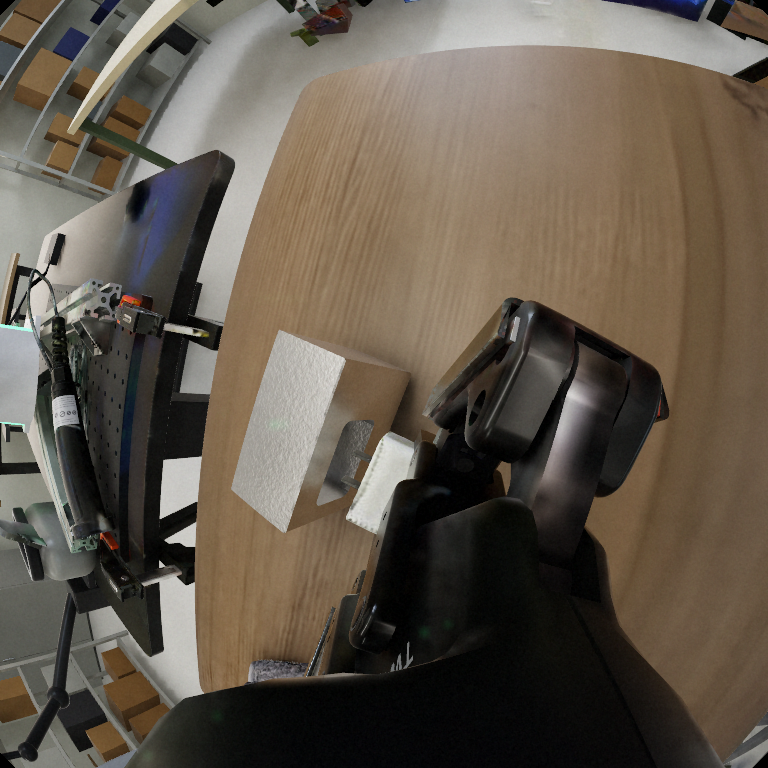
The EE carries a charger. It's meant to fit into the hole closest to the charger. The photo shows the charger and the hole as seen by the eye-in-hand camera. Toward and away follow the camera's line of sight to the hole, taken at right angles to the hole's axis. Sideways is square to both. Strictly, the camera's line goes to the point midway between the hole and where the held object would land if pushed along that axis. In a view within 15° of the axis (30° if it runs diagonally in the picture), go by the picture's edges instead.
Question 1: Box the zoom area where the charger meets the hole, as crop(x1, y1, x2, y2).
crop(280, 360, 450, 530)
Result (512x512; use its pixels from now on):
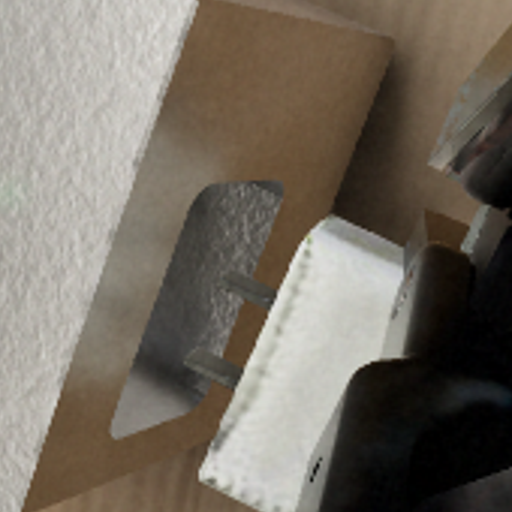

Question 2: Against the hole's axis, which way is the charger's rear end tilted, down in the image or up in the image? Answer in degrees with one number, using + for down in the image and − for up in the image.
-4.4

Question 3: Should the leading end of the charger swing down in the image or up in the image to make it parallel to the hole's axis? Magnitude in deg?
4.4° up

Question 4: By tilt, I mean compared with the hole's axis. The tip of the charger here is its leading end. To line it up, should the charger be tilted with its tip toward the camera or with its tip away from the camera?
Tilt it 15.6° with its tip away from the camera.

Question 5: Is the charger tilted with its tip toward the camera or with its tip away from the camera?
It's tilted 15.6° with its tip toward the camera.

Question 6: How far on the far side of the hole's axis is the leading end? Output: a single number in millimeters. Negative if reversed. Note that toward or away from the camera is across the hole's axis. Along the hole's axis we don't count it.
-9.9

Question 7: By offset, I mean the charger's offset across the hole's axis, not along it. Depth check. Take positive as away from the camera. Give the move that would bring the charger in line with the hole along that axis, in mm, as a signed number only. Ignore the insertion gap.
+9.9
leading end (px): x=206, y=316
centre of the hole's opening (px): x=199, y=308
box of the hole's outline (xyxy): [103, 178, 291, 444]
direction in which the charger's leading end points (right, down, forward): [-0.90, -0.40, 0.16]
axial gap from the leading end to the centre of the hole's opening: 6.0 mm
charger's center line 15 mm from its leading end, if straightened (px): x=295, y=368
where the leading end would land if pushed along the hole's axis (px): x=172, y=296
